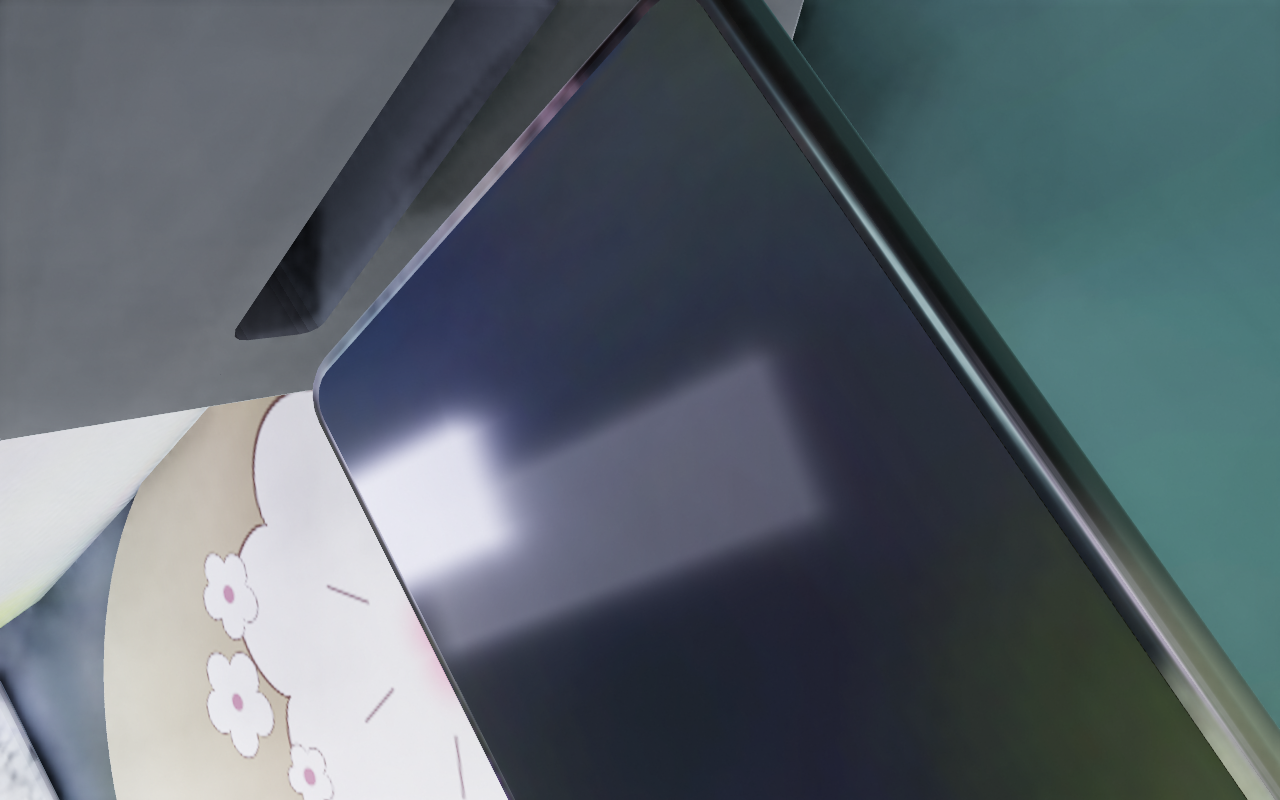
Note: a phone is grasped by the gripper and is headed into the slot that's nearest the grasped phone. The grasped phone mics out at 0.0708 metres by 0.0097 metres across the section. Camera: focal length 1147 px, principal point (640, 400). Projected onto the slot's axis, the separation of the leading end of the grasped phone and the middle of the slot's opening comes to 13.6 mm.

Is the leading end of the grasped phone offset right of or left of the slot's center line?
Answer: Right
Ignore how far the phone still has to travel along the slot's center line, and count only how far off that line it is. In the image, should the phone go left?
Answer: Yes
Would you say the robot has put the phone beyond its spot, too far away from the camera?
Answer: No
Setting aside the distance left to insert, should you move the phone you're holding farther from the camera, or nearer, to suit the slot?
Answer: Farther
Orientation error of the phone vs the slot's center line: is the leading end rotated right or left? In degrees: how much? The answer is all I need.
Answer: 3.6° right
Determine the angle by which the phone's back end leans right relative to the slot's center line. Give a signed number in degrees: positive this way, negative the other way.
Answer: -3.6
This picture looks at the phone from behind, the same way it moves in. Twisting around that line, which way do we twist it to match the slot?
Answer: Counterclockwise.
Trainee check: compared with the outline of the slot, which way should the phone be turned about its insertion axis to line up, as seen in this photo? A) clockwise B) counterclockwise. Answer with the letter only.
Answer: B
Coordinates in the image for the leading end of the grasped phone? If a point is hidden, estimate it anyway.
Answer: (489, 196)
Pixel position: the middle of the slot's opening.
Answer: (416, 132)
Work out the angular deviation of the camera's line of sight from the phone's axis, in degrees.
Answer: 62.2
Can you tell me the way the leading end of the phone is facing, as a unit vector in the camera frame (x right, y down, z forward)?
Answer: [-0.49, -0.83, 0.27]
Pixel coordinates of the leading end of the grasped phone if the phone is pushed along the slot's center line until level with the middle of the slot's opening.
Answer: (426, 104)
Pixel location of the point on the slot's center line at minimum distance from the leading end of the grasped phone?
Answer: (478, 223)
